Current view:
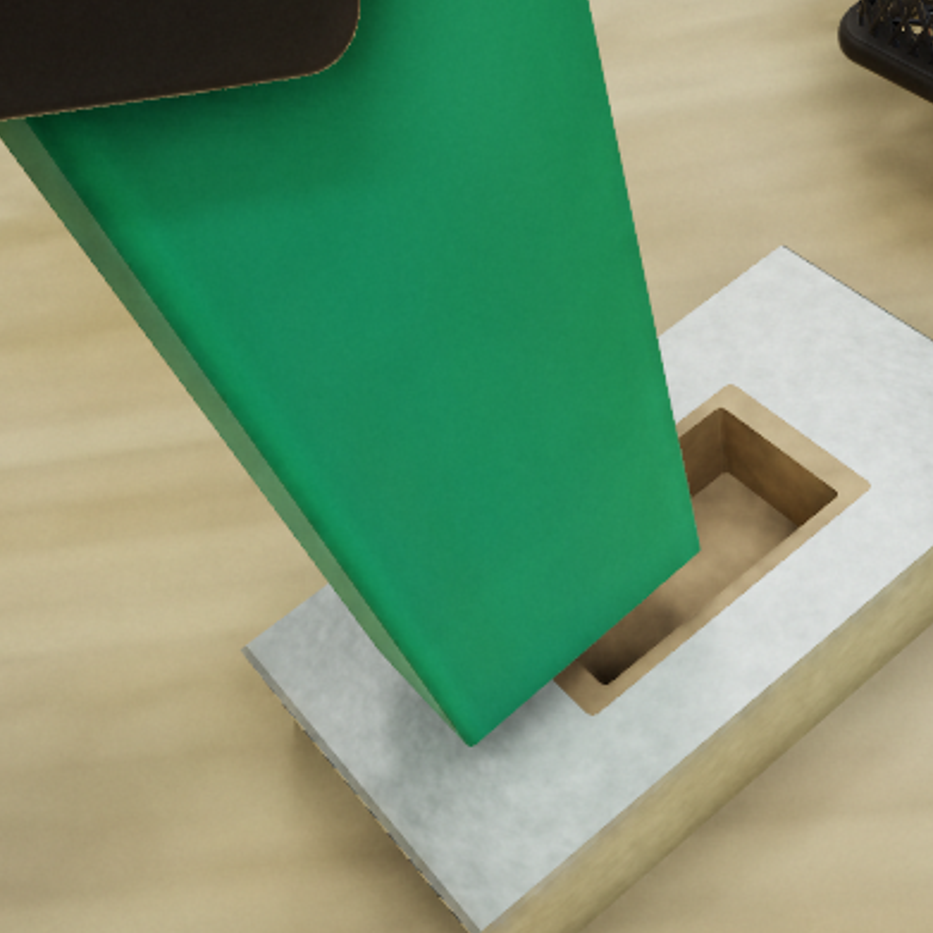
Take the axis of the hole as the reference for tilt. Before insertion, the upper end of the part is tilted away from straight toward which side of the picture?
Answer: Left

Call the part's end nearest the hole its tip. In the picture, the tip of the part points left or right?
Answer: right

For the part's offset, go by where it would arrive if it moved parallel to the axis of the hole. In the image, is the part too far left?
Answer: Yes

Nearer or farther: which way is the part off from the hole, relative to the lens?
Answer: Nearer

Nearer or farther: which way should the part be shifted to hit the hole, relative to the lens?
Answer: Farther

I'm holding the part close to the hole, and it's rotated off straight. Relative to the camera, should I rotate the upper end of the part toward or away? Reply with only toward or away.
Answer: away

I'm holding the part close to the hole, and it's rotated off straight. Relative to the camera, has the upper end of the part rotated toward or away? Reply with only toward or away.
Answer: toward
